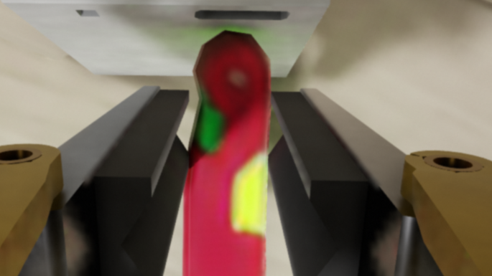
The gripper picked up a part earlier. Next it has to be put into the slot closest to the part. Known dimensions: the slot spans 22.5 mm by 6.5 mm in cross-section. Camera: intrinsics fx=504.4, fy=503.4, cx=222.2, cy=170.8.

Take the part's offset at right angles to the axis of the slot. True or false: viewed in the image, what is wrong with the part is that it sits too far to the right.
False
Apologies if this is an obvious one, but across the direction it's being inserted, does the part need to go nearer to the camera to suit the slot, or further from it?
nearer
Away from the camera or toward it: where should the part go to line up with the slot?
Toward it
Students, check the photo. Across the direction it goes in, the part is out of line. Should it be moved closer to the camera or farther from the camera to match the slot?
Closer
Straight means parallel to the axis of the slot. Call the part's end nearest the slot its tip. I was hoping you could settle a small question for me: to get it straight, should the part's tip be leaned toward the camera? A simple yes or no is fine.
No
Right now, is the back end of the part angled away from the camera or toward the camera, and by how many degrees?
Away from the camera, 12.5 degrees
